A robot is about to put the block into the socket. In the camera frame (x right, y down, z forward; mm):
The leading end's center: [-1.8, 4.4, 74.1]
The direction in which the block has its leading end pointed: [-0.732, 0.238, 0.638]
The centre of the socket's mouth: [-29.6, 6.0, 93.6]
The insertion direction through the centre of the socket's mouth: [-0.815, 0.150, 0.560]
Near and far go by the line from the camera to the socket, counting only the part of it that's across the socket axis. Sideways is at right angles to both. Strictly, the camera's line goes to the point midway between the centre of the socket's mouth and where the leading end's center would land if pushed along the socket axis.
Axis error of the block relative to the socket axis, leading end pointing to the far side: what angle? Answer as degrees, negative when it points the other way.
6
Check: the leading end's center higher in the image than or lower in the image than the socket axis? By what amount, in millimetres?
Lower, 3.5 mm
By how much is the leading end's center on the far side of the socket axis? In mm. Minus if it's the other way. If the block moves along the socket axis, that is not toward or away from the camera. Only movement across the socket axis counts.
-0.5
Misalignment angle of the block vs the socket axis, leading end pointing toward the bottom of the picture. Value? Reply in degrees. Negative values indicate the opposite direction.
6
